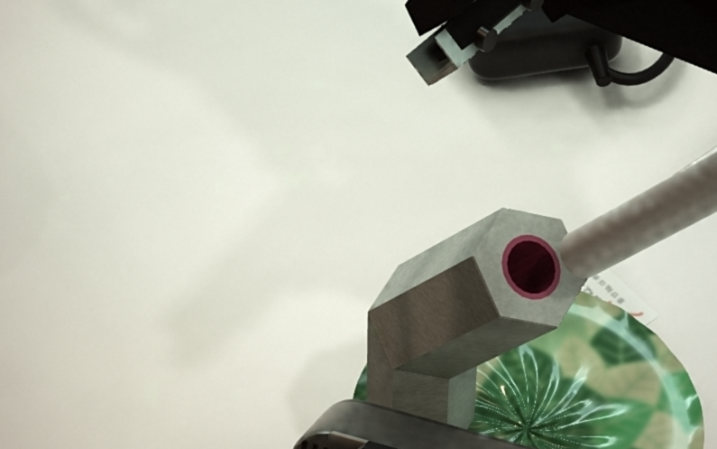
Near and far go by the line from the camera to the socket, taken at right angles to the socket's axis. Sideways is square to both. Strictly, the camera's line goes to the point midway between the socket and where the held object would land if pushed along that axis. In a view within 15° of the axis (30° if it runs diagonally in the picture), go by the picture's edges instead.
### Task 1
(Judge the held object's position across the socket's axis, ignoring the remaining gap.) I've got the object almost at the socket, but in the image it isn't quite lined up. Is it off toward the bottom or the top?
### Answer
bottom
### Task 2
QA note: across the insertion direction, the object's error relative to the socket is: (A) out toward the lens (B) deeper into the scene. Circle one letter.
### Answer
A
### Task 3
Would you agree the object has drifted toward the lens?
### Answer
Yes
